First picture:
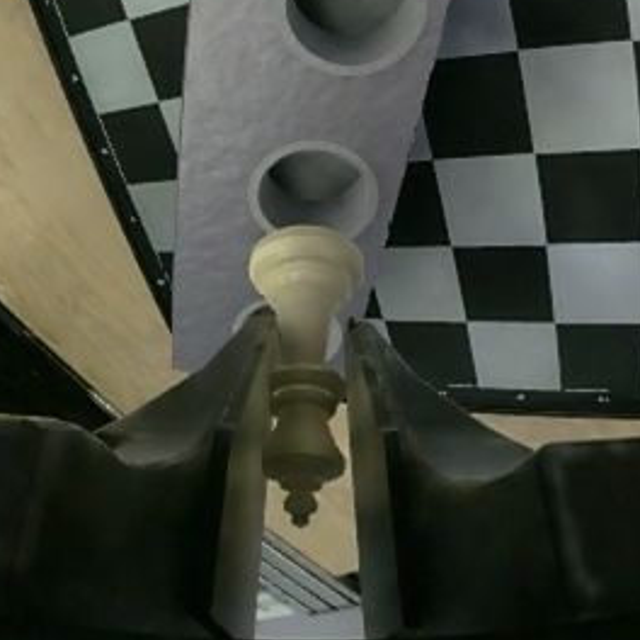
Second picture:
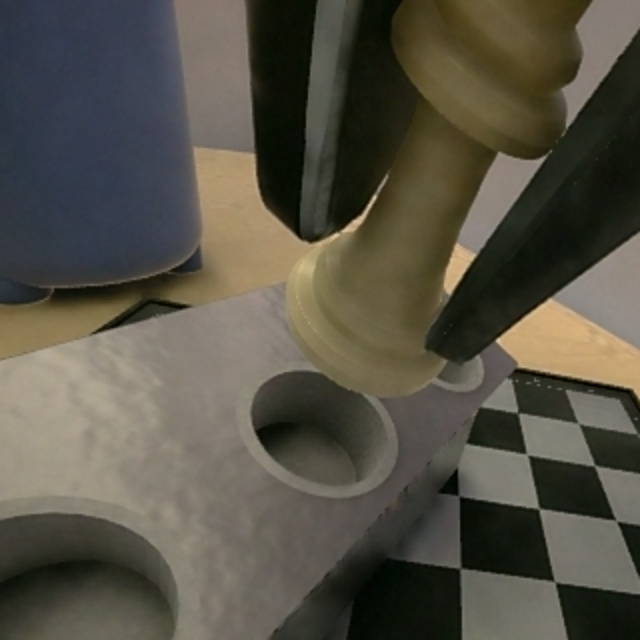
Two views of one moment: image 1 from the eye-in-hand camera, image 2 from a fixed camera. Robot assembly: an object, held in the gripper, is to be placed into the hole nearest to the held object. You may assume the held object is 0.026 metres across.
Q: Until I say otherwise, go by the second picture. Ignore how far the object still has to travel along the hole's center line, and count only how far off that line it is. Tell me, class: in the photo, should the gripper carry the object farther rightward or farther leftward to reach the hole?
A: It should carry it farther rightward.
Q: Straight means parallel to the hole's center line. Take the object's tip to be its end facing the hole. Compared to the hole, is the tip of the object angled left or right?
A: Right.
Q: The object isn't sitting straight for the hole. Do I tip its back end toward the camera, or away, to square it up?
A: Away
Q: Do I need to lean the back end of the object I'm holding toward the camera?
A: No.
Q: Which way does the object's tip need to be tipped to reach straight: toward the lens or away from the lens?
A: Toward the lens, by 10°.
